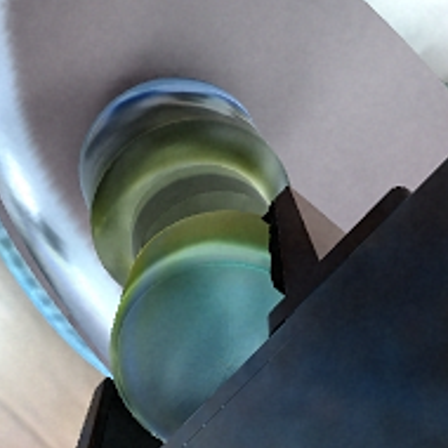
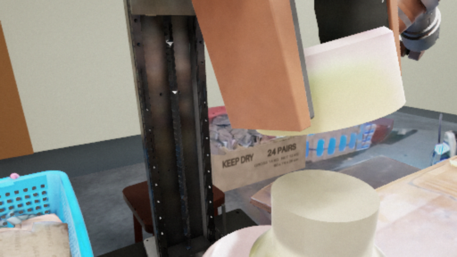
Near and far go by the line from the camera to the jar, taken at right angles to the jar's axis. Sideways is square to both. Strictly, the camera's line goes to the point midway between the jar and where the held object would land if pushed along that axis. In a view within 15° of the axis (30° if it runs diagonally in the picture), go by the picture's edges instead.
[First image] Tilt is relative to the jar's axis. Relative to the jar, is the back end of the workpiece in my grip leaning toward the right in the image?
No
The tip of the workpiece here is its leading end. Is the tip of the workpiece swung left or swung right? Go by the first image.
It's swung right.
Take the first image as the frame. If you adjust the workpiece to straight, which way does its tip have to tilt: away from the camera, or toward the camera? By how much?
Toward the camera, 8.3 degrees
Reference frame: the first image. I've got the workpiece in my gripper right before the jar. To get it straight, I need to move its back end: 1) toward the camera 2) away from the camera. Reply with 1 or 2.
2
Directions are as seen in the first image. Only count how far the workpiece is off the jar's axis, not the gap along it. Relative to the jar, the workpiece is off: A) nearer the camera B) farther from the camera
A
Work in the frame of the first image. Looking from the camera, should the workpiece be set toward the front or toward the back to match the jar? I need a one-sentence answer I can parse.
It should be set toward the back.
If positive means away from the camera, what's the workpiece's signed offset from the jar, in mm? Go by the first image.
-2 mm
